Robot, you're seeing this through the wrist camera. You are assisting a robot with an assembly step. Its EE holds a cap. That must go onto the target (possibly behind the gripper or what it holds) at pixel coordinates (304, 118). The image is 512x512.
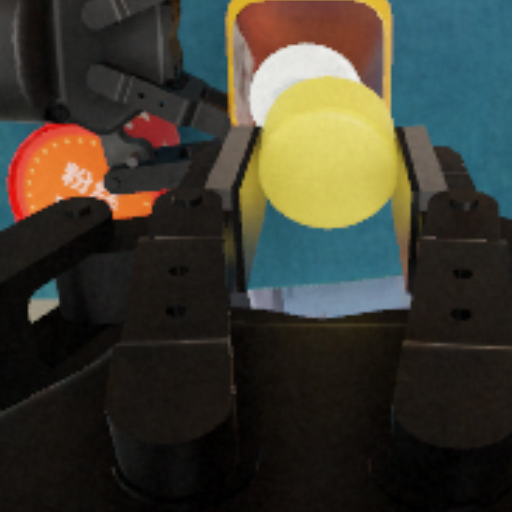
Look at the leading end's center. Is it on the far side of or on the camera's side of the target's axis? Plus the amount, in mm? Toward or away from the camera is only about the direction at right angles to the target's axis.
2.7 mm to the camera's side
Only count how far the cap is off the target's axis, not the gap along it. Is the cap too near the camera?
Yes
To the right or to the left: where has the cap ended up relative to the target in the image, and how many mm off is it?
To the right, 6.1 mm
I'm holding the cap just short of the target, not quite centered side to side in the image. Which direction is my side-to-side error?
Rightward.
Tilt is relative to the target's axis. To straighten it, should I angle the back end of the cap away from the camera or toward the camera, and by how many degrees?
Toward the camera, 9 degrees
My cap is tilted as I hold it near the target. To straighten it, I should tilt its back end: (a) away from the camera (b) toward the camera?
b
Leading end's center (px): (328, 135)
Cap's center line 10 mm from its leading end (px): (328, 156)
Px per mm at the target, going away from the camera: 3.6
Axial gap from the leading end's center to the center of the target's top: 20.5 mm
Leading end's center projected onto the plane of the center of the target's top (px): (328, 109)
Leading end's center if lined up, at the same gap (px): (301, 144)
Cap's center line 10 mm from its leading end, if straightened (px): (328, 150)
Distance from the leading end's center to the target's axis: 6.7 mm
